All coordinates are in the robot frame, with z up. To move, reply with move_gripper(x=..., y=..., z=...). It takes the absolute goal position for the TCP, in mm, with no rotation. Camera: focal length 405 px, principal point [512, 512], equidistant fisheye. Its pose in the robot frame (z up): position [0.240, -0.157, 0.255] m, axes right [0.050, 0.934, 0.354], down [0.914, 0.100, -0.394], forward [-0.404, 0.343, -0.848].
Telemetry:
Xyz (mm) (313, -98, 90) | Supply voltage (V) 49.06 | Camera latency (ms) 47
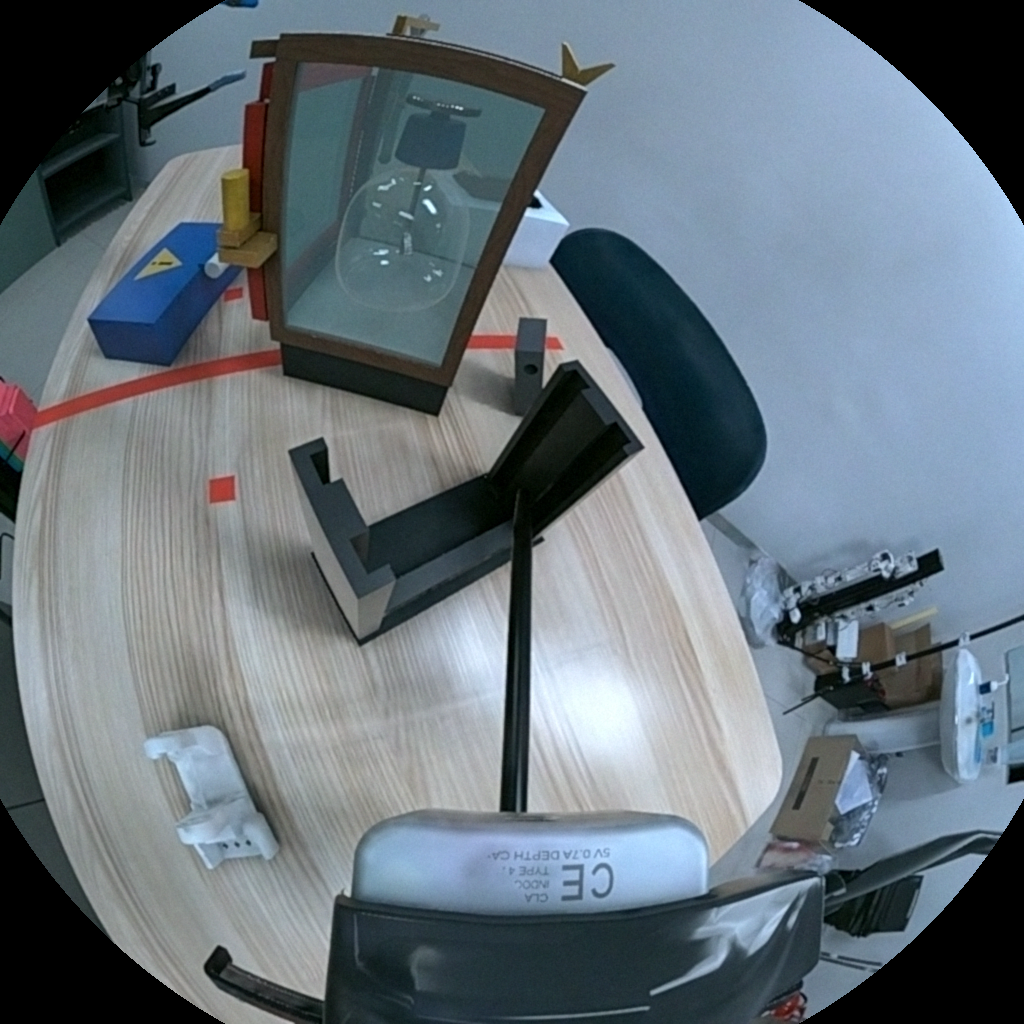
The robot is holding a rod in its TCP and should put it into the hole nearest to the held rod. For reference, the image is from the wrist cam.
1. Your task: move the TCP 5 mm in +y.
move_gripper(x=313, y=-93, z=90)
